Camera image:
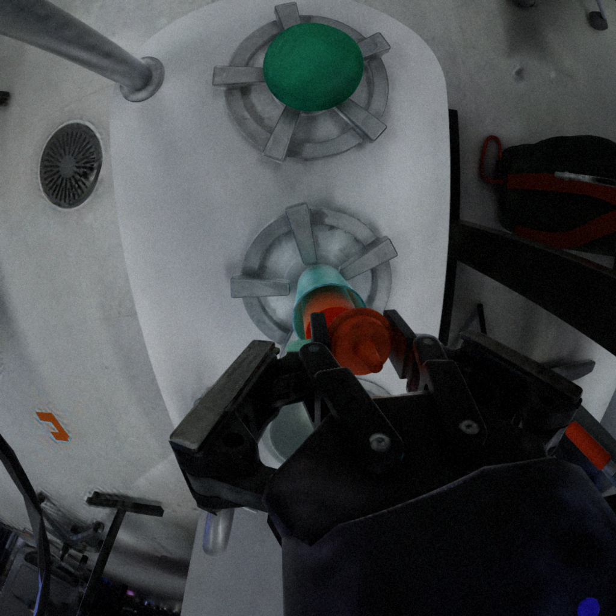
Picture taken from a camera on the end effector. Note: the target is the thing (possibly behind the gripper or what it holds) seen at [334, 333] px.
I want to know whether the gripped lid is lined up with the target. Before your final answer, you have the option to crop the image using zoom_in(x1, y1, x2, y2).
zoom_in(260, 240, 460, 440)
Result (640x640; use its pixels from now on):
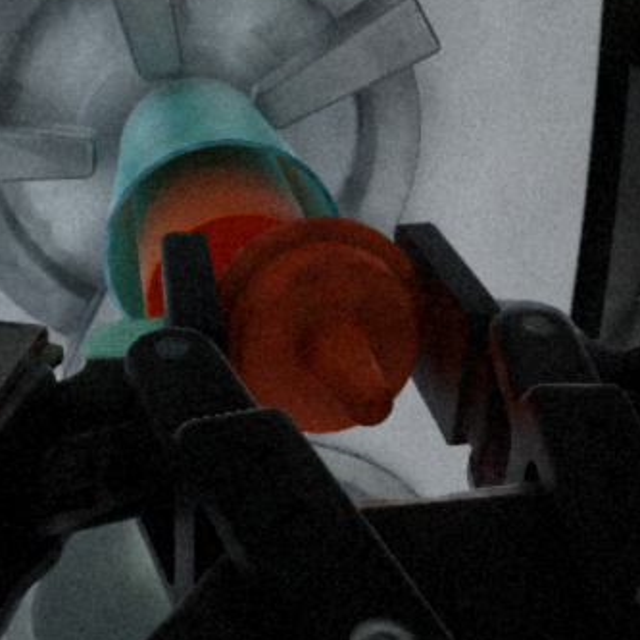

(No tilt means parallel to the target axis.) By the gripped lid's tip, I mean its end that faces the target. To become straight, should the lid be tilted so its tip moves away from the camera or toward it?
It should be tilted so its tip moves toward the camera.

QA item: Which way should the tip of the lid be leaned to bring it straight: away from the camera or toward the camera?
The tip should be leaned 6° toward the camera.

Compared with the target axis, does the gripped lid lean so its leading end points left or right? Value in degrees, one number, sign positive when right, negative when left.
-6

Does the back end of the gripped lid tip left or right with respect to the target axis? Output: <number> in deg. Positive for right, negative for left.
6

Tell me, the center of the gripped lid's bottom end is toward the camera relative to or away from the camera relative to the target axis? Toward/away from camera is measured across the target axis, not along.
Toward

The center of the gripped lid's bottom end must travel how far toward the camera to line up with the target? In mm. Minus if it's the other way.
-6.2

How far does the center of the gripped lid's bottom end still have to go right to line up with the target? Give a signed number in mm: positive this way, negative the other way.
-10.8

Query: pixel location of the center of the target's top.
[239, 299]

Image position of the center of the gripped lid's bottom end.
[314, 324]

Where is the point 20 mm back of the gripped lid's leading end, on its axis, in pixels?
[350, 376]

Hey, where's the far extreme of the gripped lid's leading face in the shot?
[344, 416]

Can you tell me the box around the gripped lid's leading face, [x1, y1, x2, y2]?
[203, 215, 420, 425]

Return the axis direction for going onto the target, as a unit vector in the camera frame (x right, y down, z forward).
[-0.05, -0.38, 0.92]

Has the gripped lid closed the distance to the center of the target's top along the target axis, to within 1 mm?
No

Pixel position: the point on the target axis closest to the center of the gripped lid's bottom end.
[260, 377]

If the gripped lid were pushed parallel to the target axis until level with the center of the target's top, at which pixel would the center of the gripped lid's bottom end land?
[285, 252]
